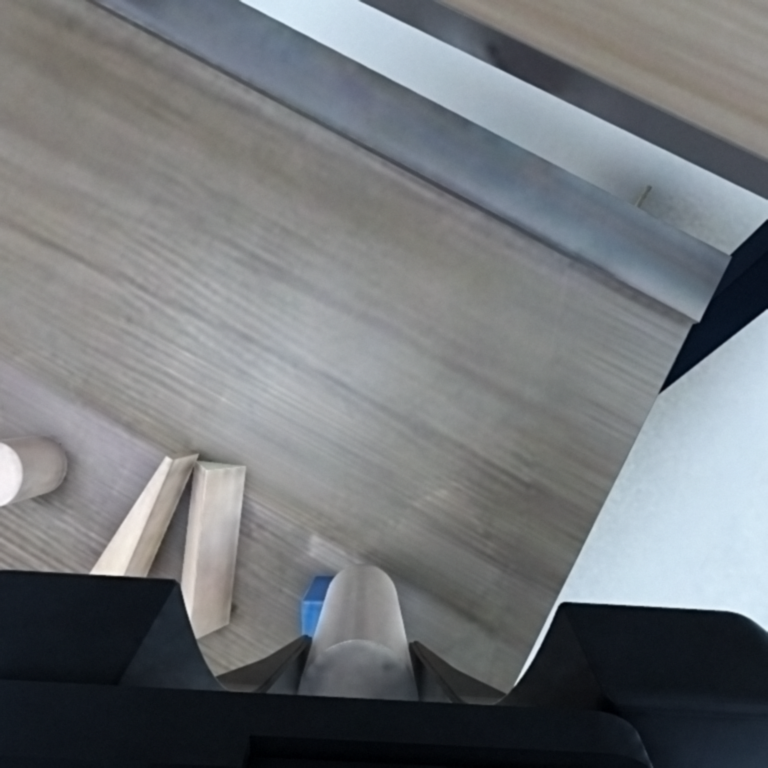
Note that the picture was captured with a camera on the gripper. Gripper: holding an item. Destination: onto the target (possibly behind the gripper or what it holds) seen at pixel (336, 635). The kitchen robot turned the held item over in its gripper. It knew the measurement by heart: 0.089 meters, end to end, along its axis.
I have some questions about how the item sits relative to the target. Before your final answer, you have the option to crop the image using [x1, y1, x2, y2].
[150, 328, 590, 768]
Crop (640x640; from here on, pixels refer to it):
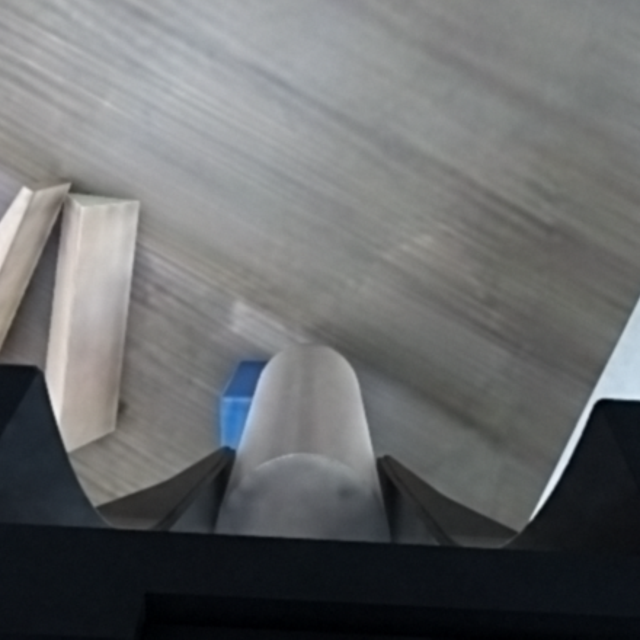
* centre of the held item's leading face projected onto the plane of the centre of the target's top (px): (309, 390)
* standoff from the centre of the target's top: 4.7 mm
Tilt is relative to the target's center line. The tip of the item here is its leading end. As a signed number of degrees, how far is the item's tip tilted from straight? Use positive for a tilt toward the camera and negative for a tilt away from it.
-8°
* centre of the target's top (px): (270, 447)
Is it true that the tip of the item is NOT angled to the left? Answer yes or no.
no
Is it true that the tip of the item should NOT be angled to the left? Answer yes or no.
yes
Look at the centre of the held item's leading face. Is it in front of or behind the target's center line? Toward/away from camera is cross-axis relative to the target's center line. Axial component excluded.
in front
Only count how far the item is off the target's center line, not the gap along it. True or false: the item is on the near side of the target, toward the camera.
True
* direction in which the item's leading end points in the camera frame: [-0.03, 0.14, 0.99]
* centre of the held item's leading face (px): (307, 396)
